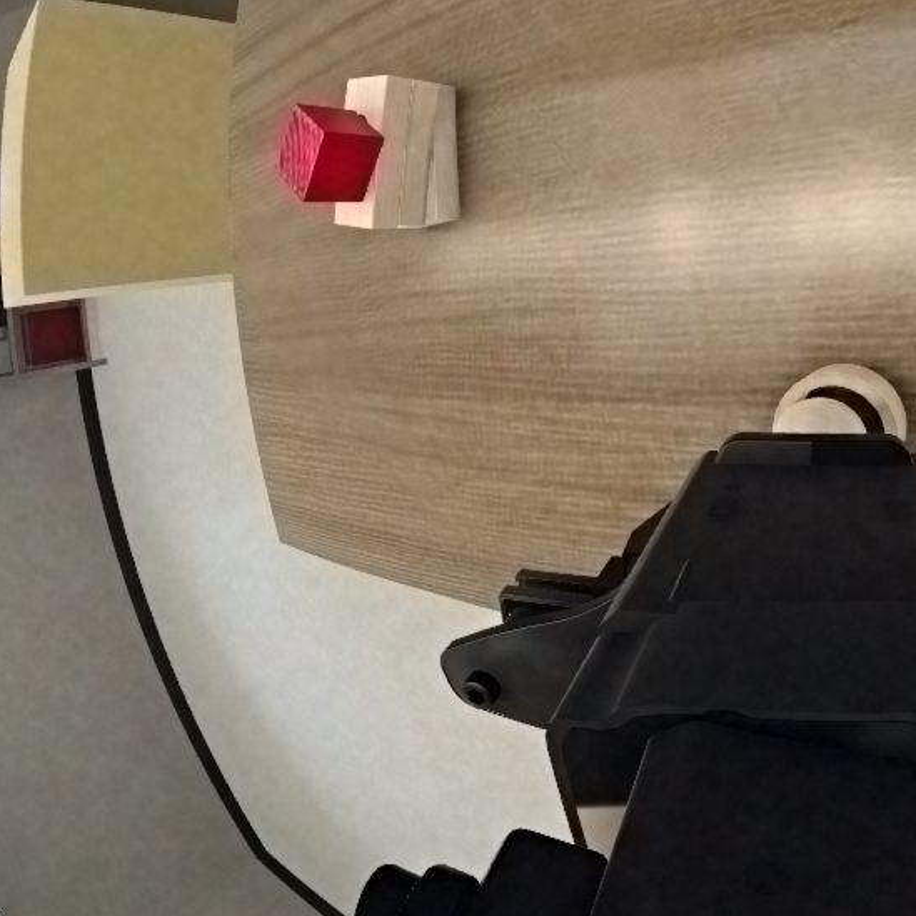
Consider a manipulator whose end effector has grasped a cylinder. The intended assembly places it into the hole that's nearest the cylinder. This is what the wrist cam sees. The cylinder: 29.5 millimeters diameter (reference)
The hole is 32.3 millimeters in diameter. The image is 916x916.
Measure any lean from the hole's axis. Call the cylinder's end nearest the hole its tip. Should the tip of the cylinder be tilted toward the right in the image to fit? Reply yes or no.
yes
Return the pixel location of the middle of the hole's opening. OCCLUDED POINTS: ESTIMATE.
(834, 436)
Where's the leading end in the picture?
(819, 444)
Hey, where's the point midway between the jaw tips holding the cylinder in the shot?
(817, 528)
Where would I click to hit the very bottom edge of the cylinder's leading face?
(819, 489)
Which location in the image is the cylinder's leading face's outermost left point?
(771, 443)
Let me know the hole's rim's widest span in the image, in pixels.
103 px
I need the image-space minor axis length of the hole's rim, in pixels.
95 px
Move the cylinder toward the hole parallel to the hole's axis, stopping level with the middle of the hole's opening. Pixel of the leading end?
(825, 437)
